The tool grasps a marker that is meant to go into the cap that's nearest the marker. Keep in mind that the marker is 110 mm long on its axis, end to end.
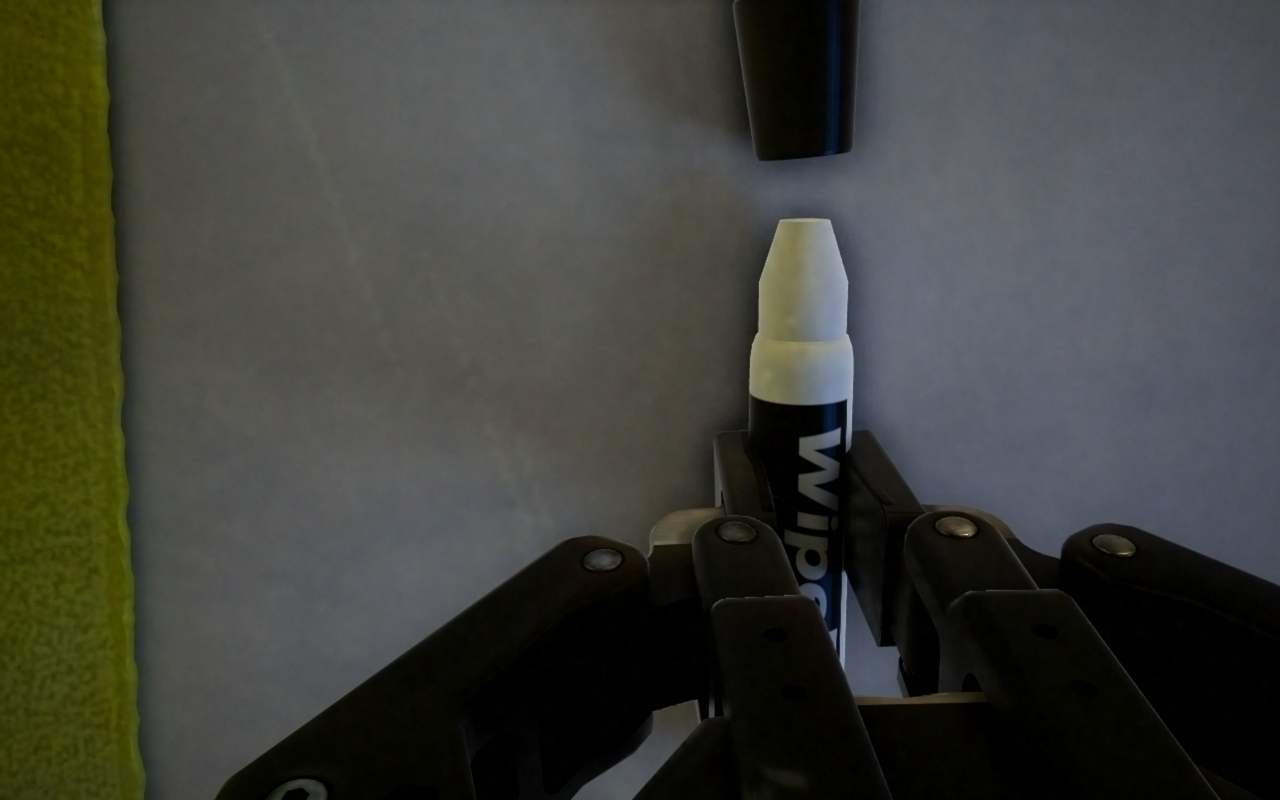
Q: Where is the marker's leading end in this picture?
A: (804, 220)
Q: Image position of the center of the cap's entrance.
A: (803, 153)
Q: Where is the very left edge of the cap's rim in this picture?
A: (757, 158)
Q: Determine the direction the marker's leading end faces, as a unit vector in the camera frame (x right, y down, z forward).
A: [-0.02, -0.97, -0.26]
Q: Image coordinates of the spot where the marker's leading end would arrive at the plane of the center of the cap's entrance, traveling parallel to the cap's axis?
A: (801, 153)
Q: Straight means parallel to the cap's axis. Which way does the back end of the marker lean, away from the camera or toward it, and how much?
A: Toward the camera, 2.9 degrees.
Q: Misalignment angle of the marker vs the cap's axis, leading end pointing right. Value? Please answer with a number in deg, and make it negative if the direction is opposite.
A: 4.4
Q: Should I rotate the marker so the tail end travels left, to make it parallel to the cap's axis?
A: no
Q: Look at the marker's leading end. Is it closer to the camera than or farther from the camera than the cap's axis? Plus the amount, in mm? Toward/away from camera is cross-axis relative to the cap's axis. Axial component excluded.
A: Hard to tell from this view: probably between 8 mm closer and 5 mm farther. A closer look or another angle would help.
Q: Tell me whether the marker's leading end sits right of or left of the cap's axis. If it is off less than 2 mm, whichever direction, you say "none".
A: none
